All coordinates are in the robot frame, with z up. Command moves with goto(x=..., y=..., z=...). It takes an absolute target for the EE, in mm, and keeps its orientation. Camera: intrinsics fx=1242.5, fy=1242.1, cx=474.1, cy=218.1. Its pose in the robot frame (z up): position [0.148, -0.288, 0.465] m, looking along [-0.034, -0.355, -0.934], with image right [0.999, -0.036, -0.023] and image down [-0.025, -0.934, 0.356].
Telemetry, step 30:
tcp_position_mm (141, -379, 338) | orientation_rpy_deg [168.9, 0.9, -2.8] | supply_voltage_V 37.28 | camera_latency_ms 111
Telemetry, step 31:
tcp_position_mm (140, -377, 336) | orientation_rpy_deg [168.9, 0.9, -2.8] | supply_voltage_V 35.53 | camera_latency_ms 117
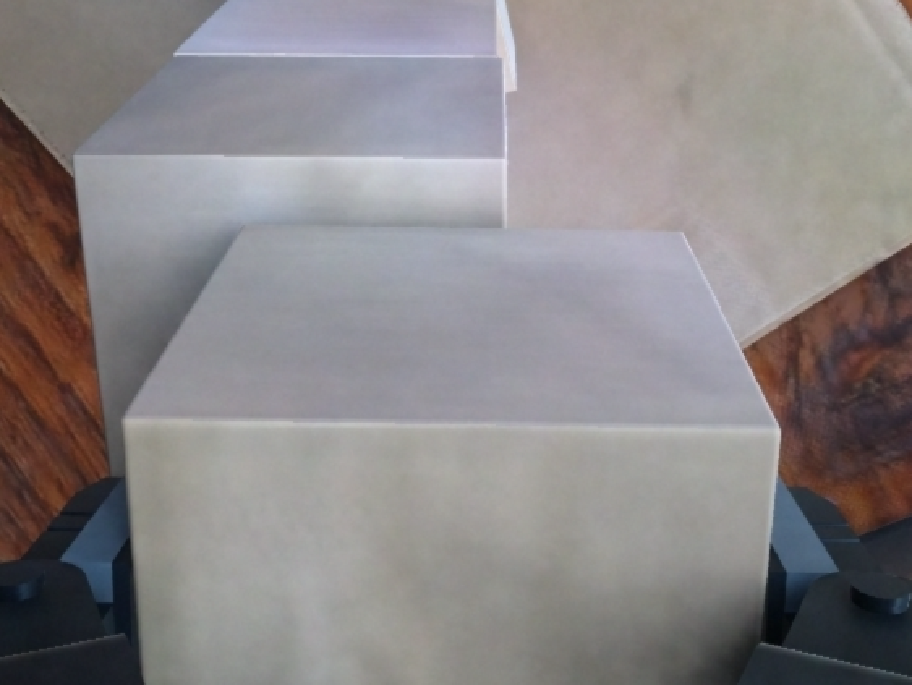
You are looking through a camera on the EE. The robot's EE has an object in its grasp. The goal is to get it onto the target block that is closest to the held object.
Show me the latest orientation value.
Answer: [168.9, 0.9, -2.8]
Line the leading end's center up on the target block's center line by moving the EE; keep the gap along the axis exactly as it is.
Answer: goto(x=117, y=-367, z=336)
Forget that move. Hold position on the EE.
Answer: goto(x=140, y=-377, z=336)
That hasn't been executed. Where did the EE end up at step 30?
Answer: (141, -379, 338)
